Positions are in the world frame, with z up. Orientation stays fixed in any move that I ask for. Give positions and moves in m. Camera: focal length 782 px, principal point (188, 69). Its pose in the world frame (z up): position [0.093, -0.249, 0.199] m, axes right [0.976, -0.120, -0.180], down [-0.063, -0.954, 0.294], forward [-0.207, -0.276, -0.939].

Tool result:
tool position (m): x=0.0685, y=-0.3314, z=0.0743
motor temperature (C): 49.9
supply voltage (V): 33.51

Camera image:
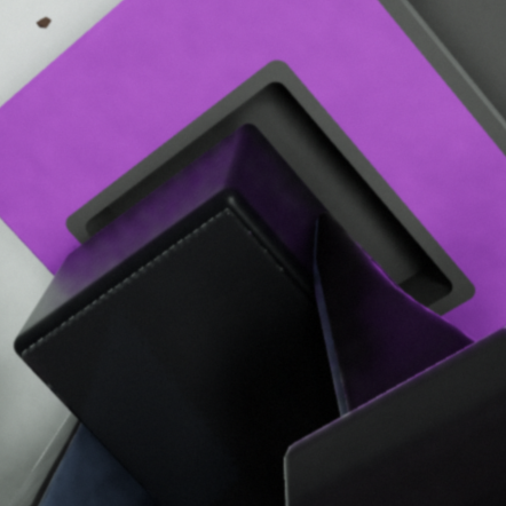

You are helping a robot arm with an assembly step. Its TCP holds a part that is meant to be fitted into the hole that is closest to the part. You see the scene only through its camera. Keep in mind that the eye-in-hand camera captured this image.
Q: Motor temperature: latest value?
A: 49.9 C
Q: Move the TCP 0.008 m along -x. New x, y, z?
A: x=0.0605, y=-0.3314, z=0.0743
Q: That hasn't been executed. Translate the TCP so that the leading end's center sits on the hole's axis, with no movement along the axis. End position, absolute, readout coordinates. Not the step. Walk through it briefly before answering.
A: Now at x=0.0685, y=-0.3314, z=0.0743
Move by x=0.0048, y=0.0043, z=0.0000
x: 0.0685 + 0.0048 = 0.0733
y: -0.3314 + 0.0043 = -0.3271
z: 0.0743 + 0.0000 = 0.0743
Answer: x=0.0733, y=-0.3271, z=0.0743
